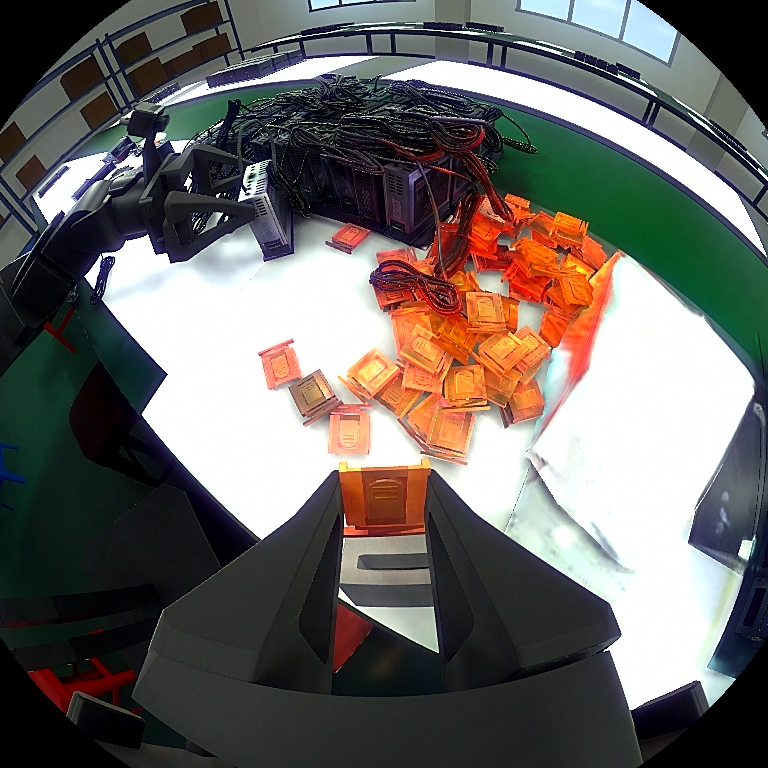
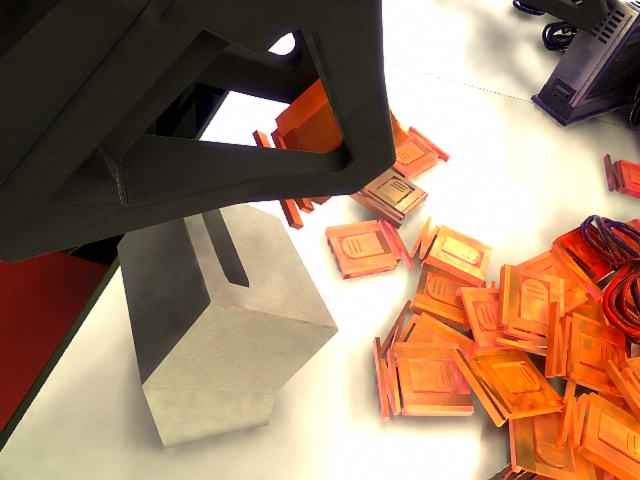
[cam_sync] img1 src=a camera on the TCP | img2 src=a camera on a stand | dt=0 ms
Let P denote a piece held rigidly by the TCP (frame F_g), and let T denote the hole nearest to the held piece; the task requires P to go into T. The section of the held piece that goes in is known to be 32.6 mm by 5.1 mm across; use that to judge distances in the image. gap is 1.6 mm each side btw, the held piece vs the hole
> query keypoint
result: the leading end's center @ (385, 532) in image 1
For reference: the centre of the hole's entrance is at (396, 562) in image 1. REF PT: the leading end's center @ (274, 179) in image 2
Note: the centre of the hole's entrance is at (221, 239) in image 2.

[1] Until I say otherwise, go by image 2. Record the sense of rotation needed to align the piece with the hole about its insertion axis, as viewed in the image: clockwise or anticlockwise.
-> clockwise
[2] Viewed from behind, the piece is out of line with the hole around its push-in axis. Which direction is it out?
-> Counterclockwise
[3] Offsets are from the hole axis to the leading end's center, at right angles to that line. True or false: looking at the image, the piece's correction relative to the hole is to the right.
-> False
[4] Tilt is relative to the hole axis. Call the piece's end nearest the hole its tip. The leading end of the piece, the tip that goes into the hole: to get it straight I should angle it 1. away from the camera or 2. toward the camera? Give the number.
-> 2
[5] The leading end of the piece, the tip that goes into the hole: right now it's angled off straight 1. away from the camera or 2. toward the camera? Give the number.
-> 1
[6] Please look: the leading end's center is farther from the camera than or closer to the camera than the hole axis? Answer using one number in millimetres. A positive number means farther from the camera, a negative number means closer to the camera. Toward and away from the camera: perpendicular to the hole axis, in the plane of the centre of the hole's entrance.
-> 1.1
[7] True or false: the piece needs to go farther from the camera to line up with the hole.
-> False
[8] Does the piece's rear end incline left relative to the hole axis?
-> no
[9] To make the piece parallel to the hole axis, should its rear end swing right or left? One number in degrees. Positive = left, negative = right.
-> 10
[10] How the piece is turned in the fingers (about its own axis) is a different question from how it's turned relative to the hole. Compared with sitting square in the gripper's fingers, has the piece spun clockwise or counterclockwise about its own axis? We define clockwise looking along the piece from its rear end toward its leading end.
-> counterclockwise
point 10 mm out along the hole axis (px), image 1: (392, 551)
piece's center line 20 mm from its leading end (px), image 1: (385, 499)
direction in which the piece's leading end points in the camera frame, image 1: [0.01, 0.89, 0.46]
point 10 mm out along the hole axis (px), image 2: (241, 214)
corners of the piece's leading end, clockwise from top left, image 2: (251, 133), (261, 138), (298, 230), (289, 226)
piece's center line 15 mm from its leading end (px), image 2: (315, 144)
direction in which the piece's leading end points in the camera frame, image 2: [-0.74, 0.54, 0.40]
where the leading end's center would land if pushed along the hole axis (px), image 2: (225, 240)
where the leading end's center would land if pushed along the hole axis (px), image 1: (396, 559)
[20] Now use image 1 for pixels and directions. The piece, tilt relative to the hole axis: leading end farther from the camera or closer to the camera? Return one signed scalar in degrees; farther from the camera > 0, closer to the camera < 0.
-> 0
